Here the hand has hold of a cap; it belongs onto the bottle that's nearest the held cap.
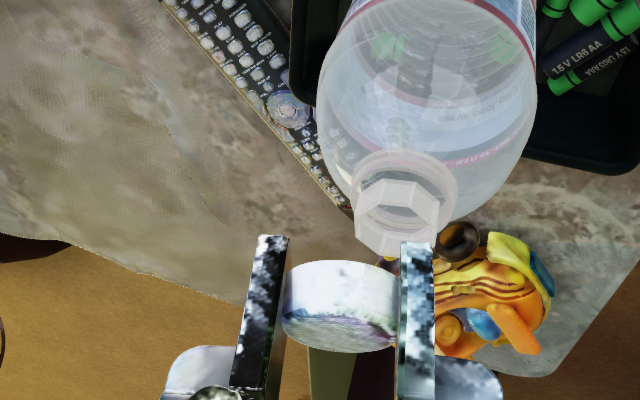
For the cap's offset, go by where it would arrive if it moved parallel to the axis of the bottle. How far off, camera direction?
4 mm too close to the camera.
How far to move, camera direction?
4 mm away from the camera.
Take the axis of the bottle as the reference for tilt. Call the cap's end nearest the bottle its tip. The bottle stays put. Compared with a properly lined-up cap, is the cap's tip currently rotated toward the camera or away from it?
The tip is rotated 12.6° toward the camera.
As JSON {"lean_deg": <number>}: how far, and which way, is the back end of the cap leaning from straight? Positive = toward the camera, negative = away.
{"lean_deg": -12.6}
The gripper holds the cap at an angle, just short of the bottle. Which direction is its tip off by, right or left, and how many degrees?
Left, 9.4 degrees
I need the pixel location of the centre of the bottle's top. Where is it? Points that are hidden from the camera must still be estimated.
(394, 230)
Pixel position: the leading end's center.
(343, 286)
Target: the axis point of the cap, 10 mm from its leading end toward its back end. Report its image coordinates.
(340, 330)
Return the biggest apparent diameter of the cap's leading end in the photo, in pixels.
123 px
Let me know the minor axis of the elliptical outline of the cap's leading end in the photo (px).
50 px
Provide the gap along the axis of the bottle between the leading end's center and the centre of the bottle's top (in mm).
24 mm
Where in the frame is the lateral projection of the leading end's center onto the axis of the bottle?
(377, 307)
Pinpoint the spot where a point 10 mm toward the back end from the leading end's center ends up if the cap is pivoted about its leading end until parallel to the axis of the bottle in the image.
(333, 324)
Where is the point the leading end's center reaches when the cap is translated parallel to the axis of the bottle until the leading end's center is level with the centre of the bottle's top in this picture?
(364, 211)
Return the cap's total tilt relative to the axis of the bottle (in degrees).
15.7 degrees
